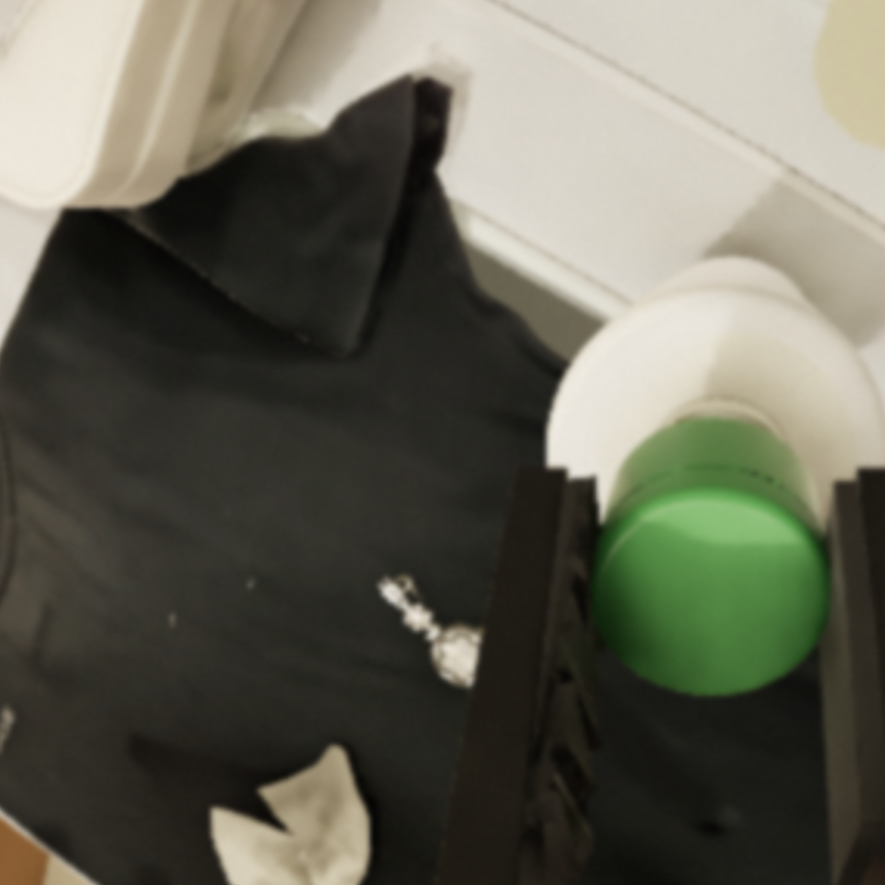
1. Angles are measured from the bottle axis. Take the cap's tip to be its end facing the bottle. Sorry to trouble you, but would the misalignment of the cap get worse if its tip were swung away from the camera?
No

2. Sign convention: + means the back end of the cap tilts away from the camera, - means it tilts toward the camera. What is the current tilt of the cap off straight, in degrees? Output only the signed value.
+10
